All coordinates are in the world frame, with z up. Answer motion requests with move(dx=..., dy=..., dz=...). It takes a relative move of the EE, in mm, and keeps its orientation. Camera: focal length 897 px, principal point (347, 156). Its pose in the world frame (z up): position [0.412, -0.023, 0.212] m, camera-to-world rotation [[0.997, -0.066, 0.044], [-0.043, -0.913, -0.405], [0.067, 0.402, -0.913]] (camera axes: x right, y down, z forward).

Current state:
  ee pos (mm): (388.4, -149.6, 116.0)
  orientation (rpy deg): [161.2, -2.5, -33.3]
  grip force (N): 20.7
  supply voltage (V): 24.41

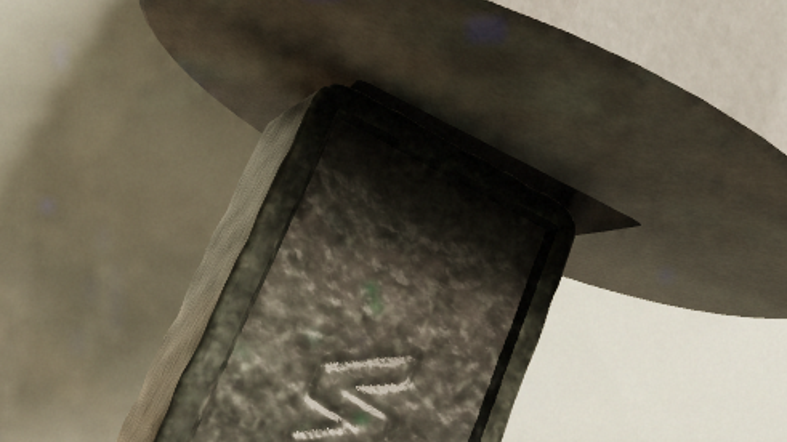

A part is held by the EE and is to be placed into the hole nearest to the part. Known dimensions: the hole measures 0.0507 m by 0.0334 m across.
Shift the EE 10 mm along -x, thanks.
move(dx=-10.0, dy=0.0, dz=0.0)

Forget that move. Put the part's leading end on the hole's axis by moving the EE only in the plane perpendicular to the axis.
move(dx=7.2, dy=-3.1, dz=2.4)
